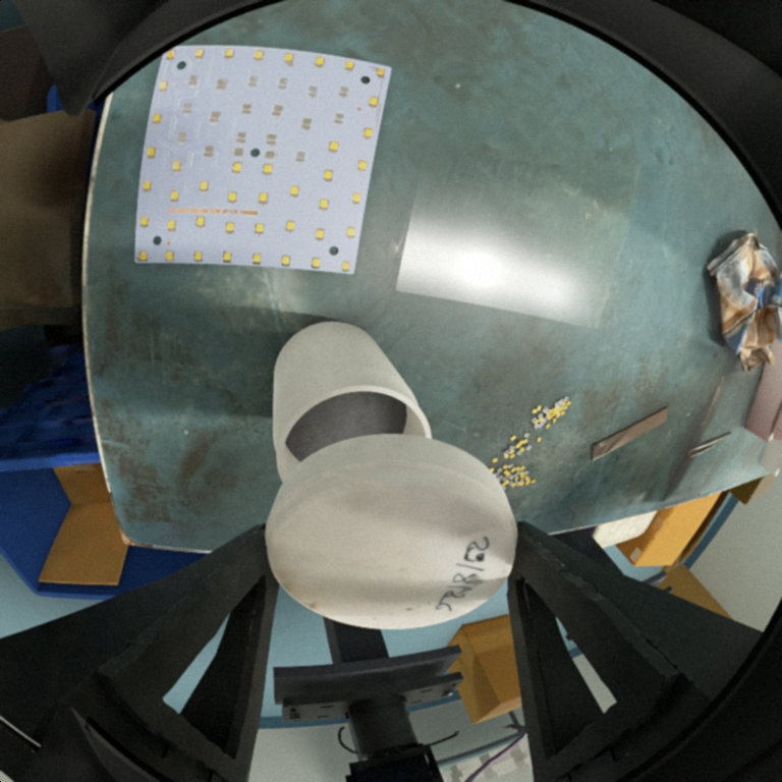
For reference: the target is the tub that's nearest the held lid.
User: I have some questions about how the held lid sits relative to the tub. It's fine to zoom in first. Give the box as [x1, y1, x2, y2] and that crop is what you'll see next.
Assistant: [130, 330, 540, 740]
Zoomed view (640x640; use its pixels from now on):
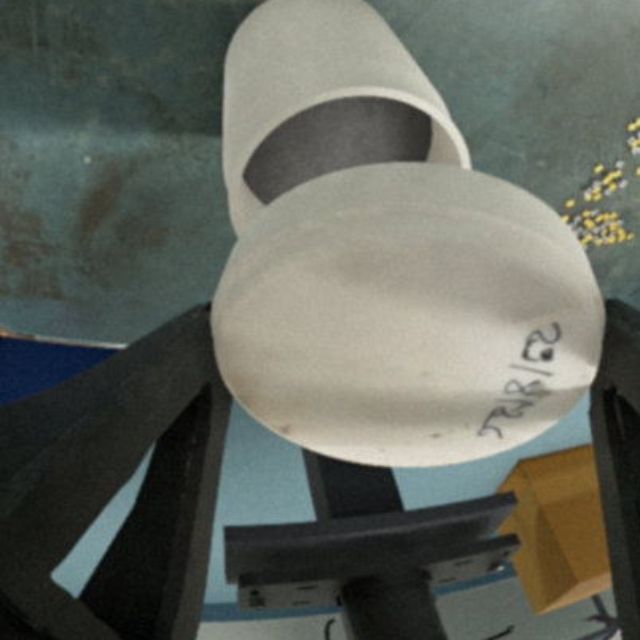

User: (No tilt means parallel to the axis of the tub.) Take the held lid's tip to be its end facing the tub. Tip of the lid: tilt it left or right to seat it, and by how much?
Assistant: Left by 15°

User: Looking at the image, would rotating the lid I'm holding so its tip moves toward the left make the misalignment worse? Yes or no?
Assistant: No

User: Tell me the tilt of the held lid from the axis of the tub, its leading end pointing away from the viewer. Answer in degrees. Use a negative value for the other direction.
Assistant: 4

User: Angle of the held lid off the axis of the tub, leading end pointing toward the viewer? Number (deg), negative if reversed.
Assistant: -4
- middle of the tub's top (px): (353, 198)
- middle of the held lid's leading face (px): (408, 310)
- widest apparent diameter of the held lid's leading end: 362 px
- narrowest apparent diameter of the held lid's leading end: 247 px
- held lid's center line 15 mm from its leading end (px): (407, 380)
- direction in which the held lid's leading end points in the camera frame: [0.01, -0.46, 0.89]
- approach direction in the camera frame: [-0.27, -0.44, 0.85]
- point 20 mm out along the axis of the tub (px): (374, 261)
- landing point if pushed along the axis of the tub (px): (365, 196)
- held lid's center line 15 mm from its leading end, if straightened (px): (434, 377)
